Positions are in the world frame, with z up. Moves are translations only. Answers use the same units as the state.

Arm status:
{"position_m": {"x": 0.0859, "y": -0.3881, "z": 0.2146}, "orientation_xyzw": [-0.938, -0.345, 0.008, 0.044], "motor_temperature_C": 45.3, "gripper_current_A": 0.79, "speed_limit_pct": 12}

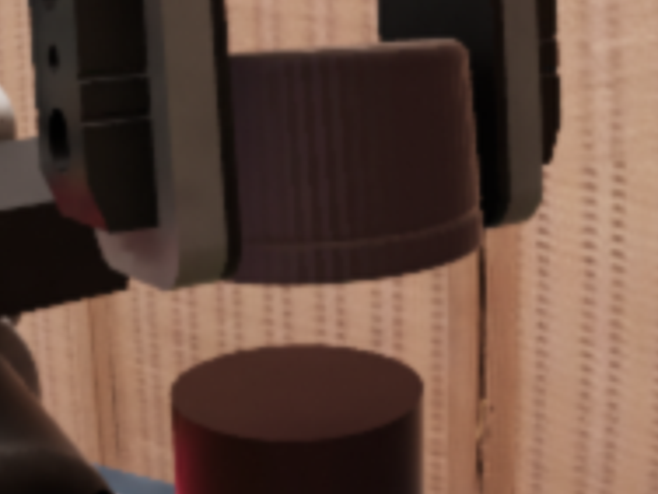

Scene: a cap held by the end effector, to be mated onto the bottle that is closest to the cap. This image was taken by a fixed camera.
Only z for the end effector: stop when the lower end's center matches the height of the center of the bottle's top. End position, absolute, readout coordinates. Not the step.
{"x": 0.0859, "y": -0.3881, "z": 0.2004}
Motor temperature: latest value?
45.3 C
